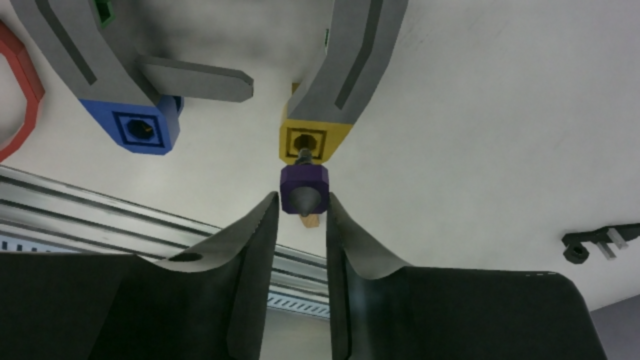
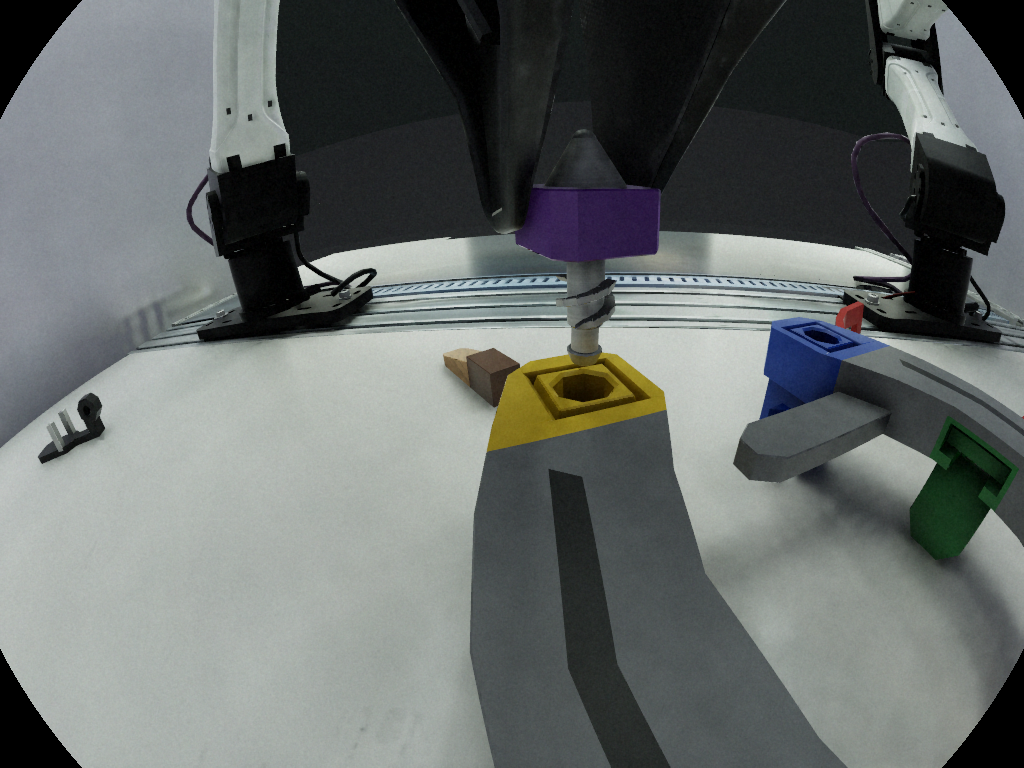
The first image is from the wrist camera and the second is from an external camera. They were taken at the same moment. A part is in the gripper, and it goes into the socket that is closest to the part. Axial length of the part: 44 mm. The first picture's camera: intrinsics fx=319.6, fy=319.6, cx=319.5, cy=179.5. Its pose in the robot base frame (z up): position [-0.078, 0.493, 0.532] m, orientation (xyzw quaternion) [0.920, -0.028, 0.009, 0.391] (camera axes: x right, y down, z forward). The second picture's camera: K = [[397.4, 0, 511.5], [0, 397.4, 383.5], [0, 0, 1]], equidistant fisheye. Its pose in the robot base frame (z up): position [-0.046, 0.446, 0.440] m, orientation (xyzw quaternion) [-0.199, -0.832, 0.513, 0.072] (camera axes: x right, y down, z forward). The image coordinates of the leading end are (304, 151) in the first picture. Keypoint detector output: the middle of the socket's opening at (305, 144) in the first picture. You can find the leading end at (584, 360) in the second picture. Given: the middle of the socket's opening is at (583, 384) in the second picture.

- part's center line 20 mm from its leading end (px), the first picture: (304, 177)
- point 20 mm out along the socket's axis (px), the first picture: (305, 171)
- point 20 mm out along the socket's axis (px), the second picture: (582, 289)
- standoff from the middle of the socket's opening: 5.1 mm
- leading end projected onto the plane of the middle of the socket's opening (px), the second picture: (584, 383)
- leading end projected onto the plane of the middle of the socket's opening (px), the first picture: (304, 144)

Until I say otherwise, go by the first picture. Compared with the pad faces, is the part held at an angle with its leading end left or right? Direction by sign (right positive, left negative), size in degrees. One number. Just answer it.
-2

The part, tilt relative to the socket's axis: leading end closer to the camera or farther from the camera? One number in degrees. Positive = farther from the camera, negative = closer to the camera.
4
